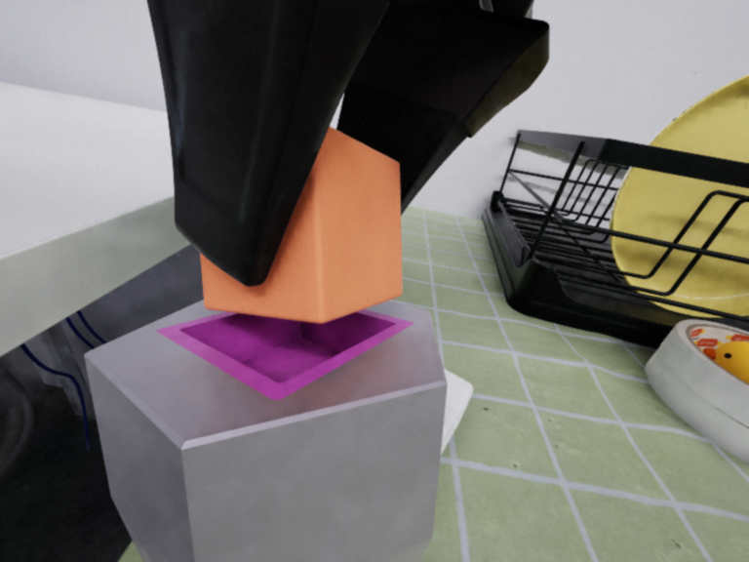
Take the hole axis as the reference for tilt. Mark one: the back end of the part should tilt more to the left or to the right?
right
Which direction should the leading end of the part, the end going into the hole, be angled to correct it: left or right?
left
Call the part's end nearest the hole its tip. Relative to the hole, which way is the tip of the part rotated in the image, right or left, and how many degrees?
Right, 2 degrees
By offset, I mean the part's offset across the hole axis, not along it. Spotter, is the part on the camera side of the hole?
No
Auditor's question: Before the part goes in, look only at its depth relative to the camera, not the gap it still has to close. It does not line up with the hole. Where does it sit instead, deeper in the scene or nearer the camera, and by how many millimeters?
Deeper in the scene, 1.5 mm
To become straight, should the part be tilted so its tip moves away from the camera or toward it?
It should be tilted so its tip moves away from the camera.
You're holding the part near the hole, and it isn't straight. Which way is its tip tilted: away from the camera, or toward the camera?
toward
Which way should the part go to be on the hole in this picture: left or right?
left
